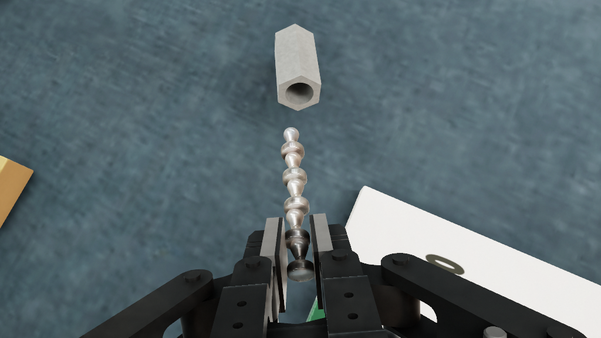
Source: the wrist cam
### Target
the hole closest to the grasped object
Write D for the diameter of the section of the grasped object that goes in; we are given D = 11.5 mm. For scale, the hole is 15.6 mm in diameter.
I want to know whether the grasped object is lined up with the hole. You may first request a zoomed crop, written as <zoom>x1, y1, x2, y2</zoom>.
<zoom>220, 80, 390, 250</zoom>
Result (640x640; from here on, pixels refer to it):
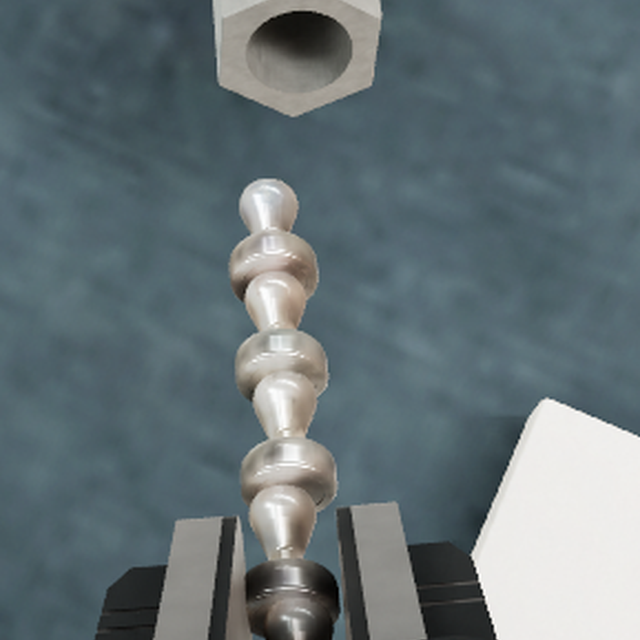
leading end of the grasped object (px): [267, 192]
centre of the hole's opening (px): [299, 52]
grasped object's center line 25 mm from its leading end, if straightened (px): [280, 339]
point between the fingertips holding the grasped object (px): [295, 620]
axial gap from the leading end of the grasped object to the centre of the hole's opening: 26.5 mm
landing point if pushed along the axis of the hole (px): [255, 57]
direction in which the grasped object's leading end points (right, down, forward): [-0.06, -0.78, 0.63]
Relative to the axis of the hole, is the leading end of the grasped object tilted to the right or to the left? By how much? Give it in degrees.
right, 1°
